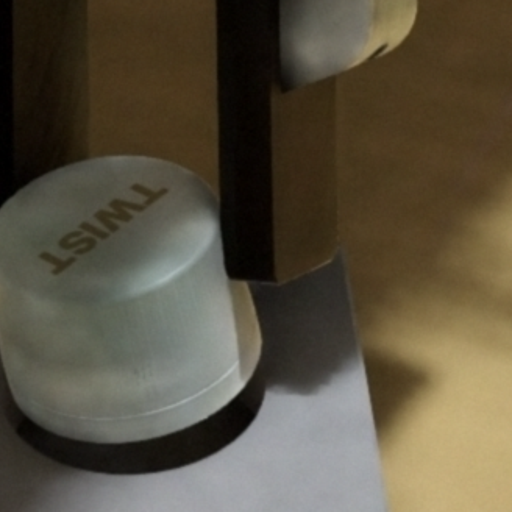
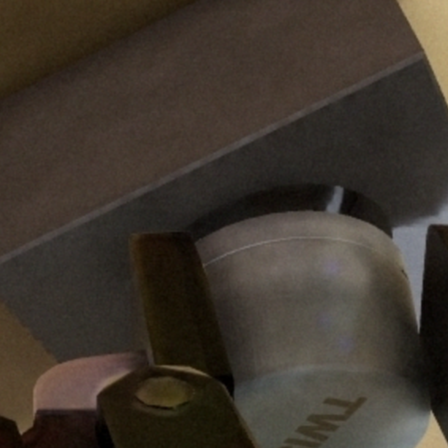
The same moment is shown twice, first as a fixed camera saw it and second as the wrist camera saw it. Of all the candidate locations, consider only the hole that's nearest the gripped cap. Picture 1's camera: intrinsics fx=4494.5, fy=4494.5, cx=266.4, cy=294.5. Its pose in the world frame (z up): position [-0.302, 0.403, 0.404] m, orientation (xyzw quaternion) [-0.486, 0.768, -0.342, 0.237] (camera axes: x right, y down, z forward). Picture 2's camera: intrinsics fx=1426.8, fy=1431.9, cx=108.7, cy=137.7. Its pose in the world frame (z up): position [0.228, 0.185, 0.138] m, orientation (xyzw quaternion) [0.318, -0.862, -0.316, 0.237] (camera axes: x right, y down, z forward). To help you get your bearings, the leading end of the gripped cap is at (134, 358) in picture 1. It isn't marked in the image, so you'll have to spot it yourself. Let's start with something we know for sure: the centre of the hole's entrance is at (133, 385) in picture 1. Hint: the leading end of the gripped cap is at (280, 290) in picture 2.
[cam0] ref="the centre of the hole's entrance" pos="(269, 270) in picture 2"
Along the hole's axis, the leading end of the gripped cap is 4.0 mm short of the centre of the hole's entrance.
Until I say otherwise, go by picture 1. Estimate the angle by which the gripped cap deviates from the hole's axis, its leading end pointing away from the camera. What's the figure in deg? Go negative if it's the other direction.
-2
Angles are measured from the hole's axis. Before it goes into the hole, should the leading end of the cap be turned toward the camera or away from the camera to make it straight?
away
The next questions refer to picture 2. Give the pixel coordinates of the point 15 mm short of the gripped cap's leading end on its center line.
(300, 389)
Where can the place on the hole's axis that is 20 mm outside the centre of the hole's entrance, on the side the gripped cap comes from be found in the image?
(316, 396)
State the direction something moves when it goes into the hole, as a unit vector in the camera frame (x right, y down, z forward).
[-0.21, -0.69, 0.69]
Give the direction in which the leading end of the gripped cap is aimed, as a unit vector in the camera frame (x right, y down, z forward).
[-0.08, -0.73, 0.68]
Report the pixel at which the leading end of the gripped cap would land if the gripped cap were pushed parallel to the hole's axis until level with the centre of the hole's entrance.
(271, 266)
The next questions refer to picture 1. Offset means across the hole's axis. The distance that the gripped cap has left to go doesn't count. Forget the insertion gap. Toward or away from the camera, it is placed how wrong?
Too far away from the camera
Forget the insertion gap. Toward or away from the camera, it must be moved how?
Toward the camera
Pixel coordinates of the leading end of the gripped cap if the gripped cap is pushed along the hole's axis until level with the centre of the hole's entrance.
(136, 381)
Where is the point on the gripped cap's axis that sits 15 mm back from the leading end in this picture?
(112, 266)
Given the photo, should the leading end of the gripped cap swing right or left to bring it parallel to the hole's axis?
left
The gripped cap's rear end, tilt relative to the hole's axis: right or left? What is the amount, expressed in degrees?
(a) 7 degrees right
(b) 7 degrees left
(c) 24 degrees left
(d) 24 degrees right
b
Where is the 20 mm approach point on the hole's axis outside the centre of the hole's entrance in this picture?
(124, 264)
